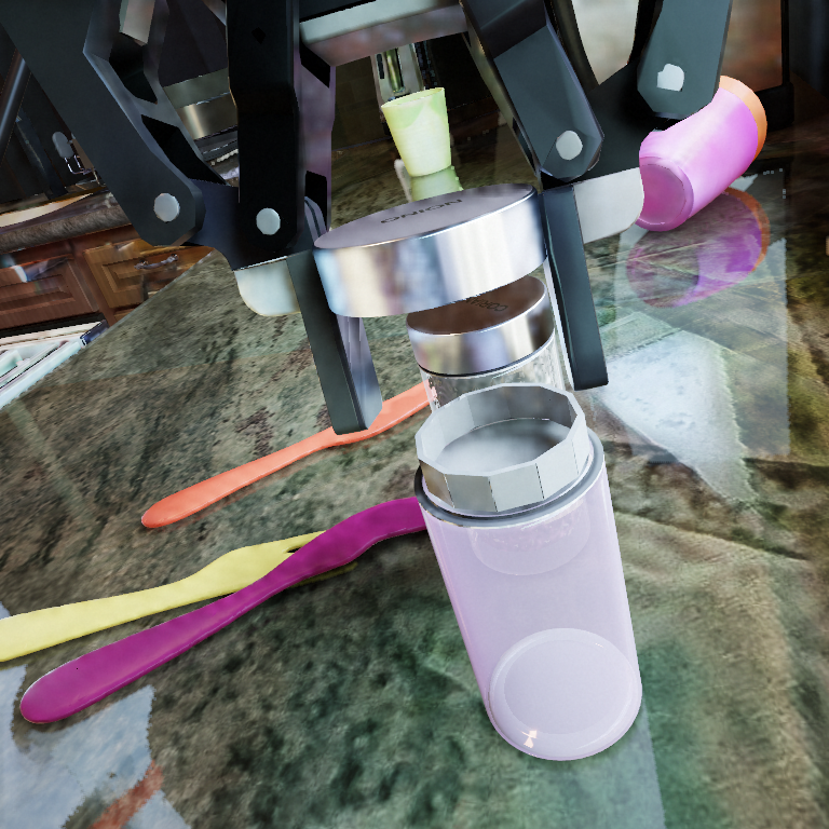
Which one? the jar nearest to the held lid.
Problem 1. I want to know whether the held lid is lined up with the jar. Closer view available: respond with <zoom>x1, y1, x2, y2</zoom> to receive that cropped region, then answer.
<zoom>180, 190, 660, 670</zoom>
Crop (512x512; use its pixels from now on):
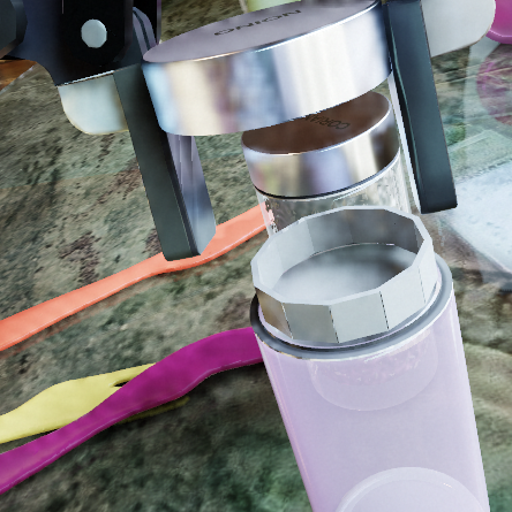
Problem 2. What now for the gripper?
Swing the held lid's upper end 6 deg toward the viewer, pivoting on its lower end. Shift the held lid 4 mm to the right and 1 mm away from the viewer. Then guide it straight on.
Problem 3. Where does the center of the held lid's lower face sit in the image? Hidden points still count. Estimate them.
(274, 93)
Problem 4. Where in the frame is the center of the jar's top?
(337, 250)
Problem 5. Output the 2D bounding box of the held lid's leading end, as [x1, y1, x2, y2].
[159, 57, 393, 136]
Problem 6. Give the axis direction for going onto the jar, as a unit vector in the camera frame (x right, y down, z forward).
[0.26, 0.84, 0.47]
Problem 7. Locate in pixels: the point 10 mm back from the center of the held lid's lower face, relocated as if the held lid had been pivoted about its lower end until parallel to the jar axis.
(260, 40)
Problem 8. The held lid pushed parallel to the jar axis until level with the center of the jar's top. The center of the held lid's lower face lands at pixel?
(317, 257)
